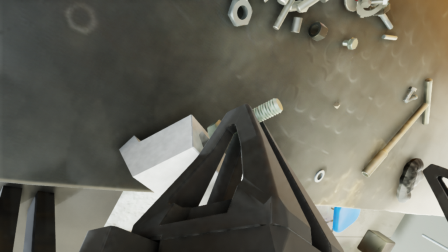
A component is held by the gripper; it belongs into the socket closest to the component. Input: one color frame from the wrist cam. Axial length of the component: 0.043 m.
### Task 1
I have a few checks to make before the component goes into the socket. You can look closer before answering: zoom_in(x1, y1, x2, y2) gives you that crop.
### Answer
zoom_in(180, 50, 320, 190)
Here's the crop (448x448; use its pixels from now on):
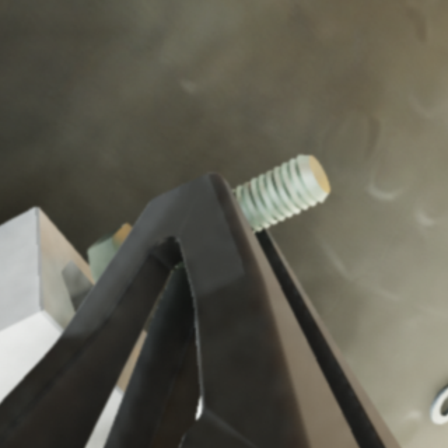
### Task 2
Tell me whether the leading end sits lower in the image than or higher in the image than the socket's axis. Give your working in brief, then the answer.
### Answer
Leading end at (111, 275), socket at (85, 299)
Gap along the axis ≈ 6.6 mm
Pushed straight in, it lands at (81, 290)
Its miss has a component of 10.0 px up in the image
Scale that way ≈ 5.36 px/mm
Offset = 10.0 / 5.36 = 1.9 mm
Answer: higher
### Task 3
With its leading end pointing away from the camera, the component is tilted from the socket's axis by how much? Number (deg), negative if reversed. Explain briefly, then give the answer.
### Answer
If it were straight, the component would be seen about 74° from end-on
It's seen about 59° from end-on
Its back end leans 74 - 59 = 15° towards the camera, so its leading end points away from the camera
Answer: 15
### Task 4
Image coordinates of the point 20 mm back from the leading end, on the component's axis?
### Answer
(200, 232)
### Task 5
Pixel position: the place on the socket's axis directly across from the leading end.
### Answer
(116, 284)
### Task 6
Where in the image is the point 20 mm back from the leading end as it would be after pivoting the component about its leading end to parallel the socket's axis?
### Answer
(208, 228)
